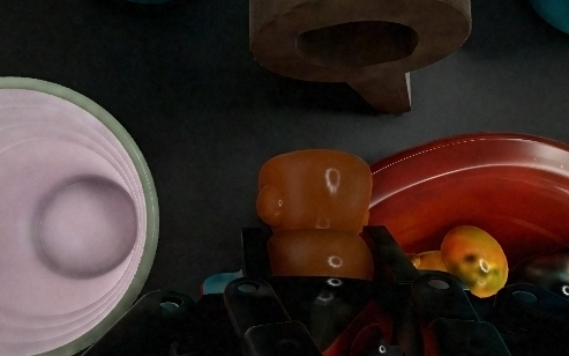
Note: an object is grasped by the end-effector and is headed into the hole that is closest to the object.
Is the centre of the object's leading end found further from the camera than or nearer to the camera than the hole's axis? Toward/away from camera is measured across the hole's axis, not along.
further
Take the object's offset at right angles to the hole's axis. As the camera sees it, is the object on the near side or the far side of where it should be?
the far side
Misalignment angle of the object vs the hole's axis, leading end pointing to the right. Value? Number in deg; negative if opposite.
-1
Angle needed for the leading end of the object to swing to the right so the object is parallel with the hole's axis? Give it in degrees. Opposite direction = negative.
1
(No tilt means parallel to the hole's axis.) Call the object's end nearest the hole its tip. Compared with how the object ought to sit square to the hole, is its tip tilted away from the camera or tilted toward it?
Away from the camera
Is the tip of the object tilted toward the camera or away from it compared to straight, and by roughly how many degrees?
Away from the camera, 7°
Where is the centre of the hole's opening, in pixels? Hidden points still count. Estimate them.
(355, 46)
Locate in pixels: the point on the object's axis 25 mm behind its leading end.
(313, 234)
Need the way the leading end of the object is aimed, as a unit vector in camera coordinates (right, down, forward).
[0.02, -0.97, 0.25]
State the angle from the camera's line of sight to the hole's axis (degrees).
67 deg
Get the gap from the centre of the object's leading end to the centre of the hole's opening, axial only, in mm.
34.6 mm
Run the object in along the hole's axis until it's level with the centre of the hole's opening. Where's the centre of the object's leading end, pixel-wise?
(310, 60)
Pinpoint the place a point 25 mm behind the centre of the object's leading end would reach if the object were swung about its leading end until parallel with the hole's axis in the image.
(313, 235)
